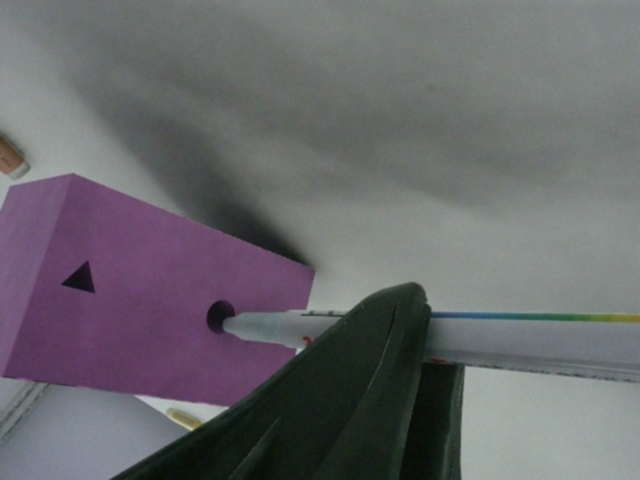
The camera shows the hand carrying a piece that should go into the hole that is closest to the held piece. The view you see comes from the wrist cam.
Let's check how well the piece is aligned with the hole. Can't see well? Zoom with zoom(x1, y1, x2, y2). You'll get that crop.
zoom(190, 250, 310, 370)
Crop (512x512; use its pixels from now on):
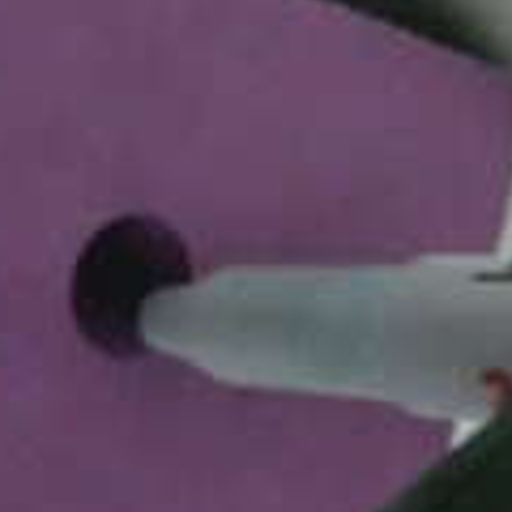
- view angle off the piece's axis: 34 deg
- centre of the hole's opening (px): (132, 286)
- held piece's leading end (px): (132, 318)
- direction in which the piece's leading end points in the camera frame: [-0.70, 0.08, 0.71]
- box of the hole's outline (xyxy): [70, 213, 192, 359]
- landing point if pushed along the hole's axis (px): (129, 317)

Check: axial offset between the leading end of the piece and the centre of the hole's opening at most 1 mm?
yes

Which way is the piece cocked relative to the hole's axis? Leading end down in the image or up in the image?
down

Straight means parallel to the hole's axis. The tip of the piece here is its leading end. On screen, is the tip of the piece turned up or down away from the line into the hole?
down
